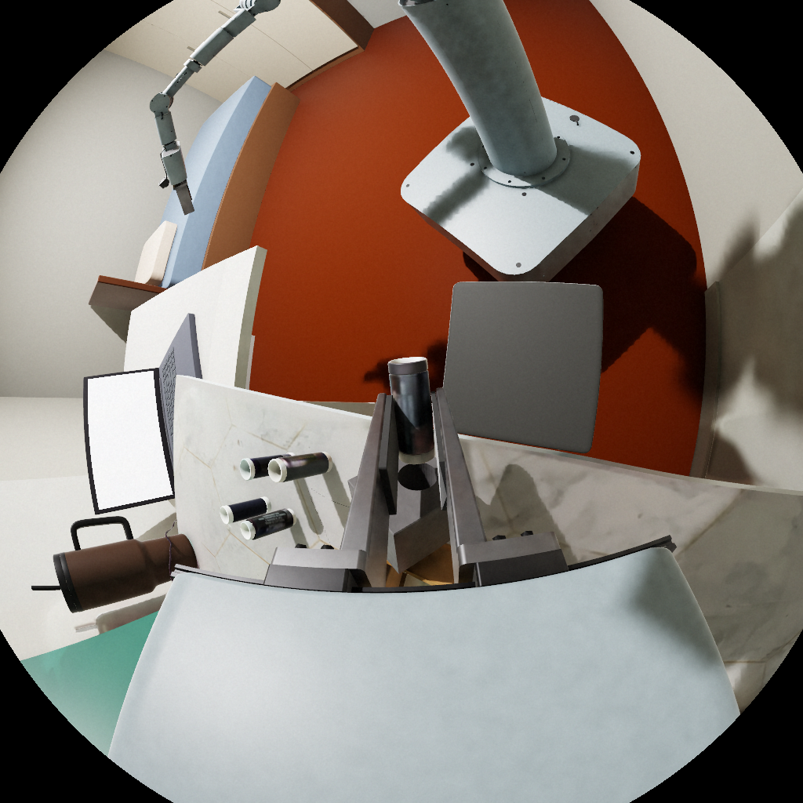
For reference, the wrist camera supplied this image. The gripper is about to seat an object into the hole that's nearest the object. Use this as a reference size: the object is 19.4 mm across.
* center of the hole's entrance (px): [417, 475]
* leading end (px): [417, 456]
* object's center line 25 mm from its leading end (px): [412, 412]
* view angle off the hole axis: 45°
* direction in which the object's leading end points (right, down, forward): [0.11, 0.96, 0.27]
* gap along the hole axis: 17 mm
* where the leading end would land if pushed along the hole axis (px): [417, 479]
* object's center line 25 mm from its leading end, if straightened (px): [415, 418]
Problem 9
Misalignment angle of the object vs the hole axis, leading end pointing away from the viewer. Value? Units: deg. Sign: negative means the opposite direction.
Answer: -16
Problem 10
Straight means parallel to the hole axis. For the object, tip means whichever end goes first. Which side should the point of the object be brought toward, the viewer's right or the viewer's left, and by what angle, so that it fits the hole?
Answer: The viewer's left, 3°
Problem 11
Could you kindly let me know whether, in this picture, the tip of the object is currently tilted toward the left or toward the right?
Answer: The tip is tilted toward the right.
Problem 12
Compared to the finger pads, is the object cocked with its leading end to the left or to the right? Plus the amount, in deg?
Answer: 0°
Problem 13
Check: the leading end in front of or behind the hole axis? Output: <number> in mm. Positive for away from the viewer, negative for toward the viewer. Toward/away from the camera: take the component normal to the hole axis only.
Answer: -3
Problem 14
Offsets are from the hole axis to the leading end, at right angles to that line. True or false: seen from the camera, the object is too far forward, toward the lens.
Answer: True
